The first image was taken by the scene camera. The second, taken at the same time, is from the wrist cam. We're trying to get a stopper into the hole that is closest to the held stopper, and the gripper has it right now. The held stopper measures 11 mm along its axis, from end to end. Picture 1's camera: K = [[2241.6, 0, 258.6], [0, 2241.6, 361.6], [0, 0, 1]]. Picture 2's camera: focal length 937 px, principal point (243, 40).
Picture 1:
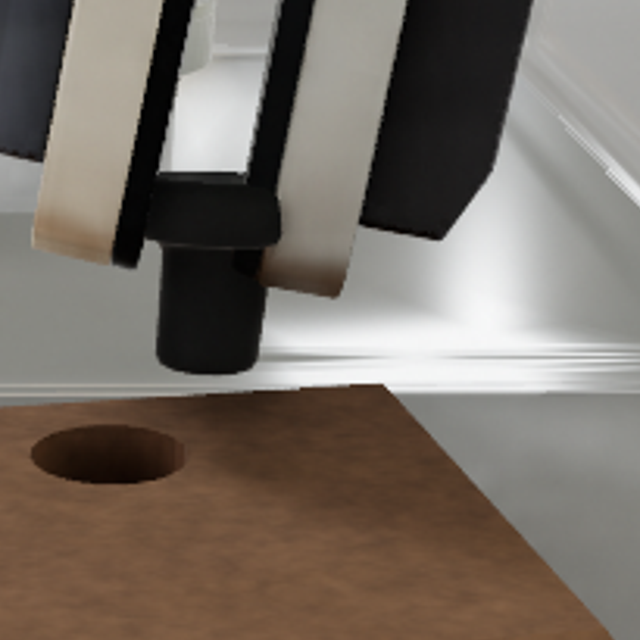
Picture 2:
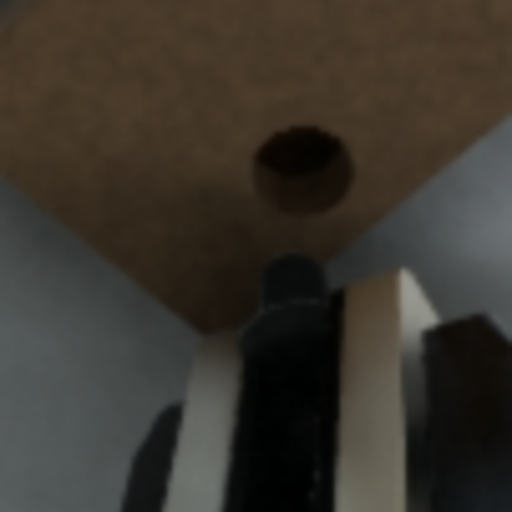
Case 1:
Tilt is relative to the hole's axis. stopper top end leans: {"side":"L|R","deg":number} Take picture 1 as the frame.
{"side":"R","deg":4.2}
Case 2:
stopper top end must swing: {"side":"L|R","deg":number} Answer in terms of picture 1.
{"side":"L","deg":4.2}
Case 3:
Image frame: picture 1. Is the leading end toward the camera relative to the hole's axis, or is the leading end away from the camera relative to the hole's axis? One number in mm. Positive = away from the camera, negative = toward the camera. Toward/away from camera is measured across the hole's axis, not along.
6.7
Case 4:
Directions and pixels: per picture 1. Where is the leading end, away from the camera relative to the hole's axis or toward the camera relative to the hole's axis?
Away
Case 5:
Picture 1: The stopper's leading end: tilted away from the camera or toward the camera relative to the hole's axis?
Toward
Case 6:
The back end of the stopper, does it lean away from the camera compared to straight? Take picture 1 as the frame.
Yes
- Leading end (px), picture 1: (205, 369)
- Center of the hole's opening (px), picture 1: (110, 453)
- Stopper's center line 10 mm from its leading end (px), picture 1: (221, 198)
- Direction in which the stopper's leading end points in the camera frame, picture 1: [-0.09, 0.98, 0.19]
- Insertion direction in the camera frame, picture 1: [-0.03, 0.94, 0.33]
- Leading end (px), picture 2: (291, 273)
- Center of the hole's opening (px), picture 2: (302, 172)
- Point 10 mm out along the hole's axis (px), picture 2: (313, 239)
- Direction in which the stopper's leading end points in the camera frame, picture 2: [-0.04, -0.52, 0.85]
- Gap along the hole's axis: 2.6 mm
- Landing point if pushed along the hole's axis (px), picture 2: (289, 255)
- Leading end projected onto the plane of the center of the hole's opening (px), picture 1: (204, 412)
